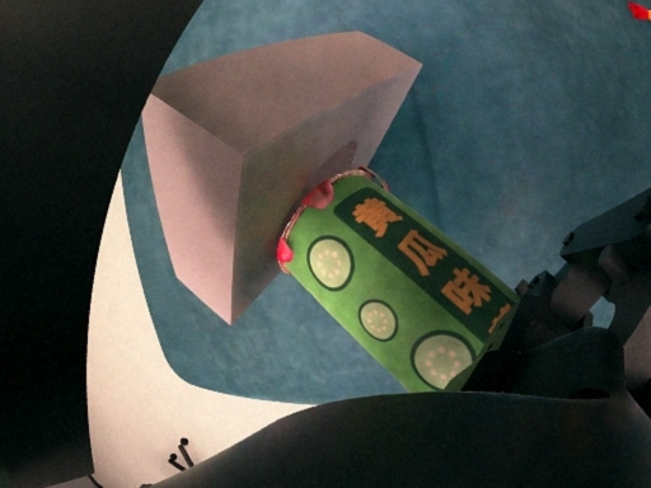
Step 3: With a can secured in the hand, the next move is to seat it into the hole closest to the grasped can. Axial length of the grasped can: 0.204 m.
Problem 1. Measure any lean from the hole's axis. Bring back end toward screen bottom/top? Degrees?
Toward screen top, 4°
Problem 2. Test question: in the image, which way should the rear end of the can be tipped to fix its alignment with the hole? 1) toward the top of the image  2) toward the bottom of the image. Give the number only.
1
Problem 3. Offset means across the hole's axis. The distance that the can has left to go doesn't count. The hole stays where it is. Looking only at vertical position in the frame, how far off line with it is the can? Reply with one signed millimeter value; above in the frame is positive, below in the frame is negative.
-7.2 mm
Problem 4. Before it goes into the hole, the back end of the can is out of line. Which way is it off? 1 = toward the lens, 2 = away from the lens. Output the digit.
1
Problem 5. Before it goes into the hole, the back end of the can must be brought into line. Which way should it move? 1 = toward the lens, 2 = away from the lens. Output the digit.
2
